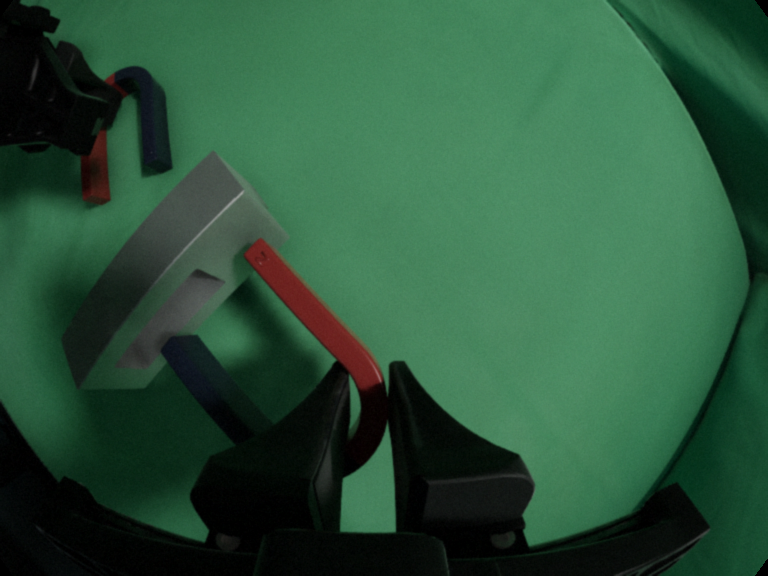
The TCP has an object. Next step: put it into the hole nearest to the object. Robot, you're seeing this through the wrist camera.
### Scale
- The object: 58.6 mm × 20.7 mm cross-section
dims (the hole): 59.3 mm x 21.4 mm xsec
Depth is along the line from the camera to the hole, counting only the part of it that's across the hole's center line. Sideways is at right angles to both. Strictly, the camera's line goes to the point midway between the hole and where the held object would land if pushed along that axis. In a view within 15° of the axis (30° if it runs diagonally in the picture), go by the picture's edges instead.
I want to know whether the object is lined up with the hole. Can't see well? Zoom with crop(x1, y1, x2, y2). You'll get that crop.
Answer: crop(0, 90, 440, 530)
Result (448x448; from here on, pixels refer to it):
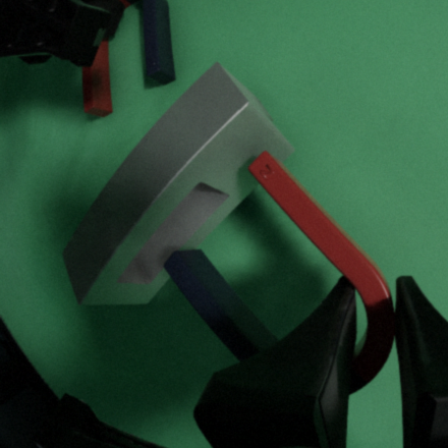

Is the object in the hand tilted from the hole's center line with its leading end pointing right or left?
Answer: Left

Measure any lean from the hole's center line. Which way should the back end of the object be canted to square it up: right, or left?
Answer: It should be canted left.

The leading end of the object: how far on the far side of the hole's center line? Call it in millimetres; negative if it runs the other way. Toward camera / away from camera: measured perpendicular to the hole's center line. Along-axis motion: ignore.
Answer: -10.7

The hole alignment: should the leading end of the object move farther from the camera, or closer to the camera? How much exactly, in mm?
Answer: Farther, 10.7 mm

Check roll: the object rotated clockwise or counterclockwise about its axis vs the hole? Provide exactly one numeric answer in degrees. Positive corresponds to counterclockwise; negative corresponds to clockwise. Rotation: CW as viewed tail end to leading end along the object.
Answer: -0.4

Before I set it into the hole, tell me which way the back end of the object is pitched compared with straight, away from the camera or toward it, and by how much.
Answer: Away from the camera by 7.7°

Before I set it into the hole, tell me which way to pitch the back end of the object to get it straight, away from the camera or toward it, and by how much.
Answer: Toward the camera by 7.7°

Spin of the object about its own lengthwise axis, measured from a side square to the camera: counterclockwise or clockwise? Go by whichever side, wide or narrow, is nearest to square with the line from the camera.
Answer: Counterclockwise

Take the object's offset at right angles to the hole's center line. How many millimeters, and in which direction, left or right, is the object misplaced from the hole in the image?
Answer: 23.2 mm, right

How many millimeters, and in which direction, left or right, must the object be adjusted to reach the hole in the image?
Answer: 23.2 mm, left

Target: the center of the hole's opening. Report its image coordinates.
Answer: (169, 239)

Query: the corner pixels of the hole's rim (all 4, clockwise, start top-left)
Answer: (199, 181), (230, 195), (149, 284), (115, 282)

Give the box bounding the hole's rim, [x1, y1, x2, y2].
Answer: [115, 181, 230, 284]

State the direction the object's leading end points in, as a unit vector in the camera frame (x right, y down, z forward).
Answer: [-0.70, -0.71, 0.05]

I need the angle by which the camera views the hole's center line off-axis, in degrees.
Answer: 59.3°
